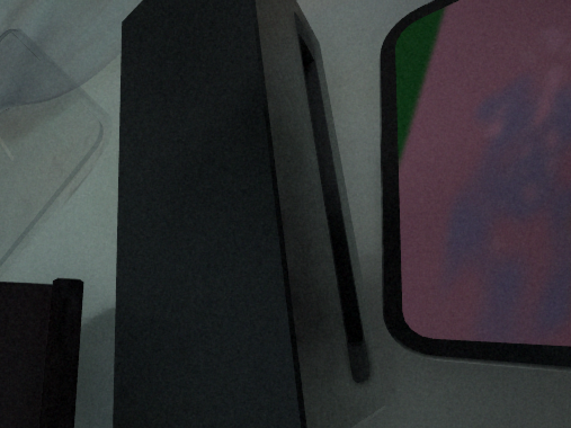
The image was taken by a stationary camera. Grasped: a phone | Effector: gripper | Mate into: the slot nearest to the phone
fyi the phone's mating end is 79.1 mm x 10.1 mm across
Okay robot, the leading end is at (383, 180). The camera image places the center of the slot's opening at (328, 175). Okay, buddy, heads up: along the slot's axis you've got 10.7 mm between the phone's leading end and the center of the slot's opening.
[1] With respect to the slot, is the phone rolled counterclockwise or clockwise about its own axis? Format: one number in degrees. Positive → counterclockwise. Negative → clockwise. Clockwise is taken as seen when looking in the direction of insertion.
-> -3
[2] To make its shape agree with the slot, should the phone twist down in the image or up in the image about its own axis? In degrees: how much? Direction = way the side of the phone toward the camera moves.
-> 3° down
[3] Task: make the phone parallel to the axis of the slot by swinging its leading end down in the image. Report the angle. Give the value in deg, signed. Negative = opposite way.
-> 8
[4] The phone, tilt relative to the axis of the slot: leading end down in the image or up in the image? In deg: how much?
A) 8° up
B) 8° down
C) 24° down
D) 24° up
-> A
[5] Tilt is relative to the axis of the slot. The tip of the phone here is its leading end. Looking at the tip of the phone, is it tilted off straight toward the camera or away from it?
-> Away
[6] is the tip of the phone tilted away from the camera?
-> yes
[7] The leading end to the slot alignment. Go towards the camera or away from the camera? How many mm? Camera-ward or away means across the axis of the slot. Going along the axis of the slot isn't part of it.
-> 3.2 mm towards
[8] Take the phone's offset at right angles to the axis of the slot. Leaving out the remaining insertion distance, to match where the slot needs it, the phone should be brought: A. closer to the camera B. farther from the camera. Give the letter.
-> A
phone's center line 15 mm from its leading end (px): (462, 163)
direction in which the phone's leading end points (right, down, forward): [-0.79, 0.06, 0.61]
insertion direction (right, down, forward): [-0.80, 0.21, 0.57]
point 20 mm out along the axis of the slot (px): (422, 139)
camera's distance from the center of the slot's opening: 8.5 cm
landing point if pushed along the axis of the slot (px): (338, 196)
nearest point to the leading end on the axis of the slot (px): (375, 157)
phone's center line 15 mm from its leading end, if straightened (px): (461, 154)
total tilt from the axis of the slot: 9°
